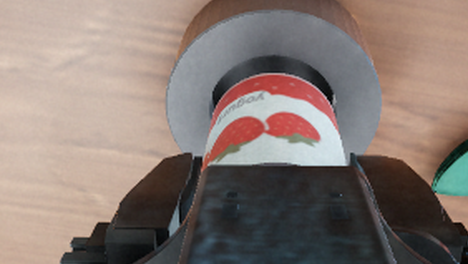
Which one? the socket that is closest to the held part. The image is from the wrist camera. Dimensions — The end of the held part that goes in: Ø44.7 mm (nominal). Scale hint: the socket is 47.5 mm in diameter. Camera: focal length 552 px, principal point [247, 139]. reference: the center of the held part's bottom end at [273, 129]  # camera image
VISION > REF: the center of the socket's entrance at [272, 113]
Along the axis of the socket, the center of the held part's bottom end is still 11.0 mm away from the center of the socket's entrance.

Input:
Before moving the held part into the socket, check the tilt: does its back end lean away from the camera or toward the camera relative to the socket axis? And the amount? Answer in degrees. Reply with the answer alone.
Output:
4.8° toward
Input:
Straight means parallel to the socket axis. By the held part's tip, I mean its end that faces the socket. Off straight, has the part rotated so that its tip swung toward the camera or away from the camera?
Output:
Away from the camera
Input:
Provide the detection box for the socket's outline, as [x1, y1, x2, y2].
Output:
[209, 55, 336, 164]
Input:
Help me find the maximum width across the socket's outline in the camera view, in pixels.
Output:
127
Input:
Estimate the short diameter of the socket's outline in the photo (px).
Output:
108
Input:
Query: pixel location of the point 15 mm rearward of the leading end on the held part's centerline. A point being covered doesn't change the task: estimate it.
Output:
[273, 150]
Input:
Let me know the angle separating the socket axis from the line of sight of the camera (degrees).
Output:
31.6
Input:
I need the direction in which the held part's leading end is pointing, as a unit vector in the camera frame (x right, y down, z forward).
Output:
[0.03, -0.49, 0.87]
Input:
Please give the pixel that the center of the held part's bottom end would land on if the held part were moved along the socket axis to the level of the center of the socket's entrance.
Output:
[273, 113]
